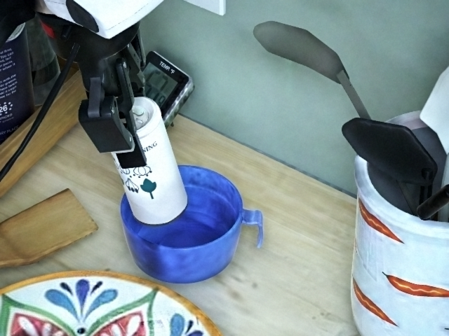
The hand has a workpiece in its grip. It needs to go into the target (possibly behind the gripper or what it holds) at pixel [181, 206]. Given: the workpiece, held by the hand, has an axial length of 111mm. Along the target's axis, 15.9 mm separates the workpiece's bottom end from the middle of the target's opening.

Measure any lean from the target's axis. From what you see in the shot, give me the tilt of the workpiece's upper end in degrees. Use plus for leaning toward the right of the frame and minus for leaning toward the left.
-11°

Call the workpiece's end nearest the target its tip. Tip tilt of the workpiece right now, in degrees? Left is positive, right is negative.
-11°

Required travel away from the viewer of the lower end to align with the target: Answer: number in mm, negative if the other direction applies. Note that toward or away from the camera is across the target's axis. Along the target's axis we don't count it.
+15

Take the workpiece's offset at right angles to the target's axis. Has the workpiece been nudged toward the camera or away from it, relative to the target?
Toward it

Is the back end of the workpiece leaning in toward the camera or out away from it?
toward

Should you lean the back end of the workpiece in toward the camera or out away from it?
away

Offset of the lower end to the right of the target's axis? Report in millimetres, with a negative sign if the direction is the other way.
-19

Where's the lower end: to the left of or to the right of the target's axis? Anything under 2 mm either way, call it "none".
left
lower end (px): x=160, y=205
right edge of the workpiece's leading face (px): x=188, y=200
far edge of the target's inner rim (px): x=179, y=166
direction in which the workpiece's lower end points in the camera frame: [0.20, 0.69, 0.70]
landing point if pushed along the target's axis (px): x=160, y=218
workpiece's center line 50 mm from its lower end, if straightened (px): x=158, y=163
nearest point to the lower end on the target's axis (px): x=181, y=193
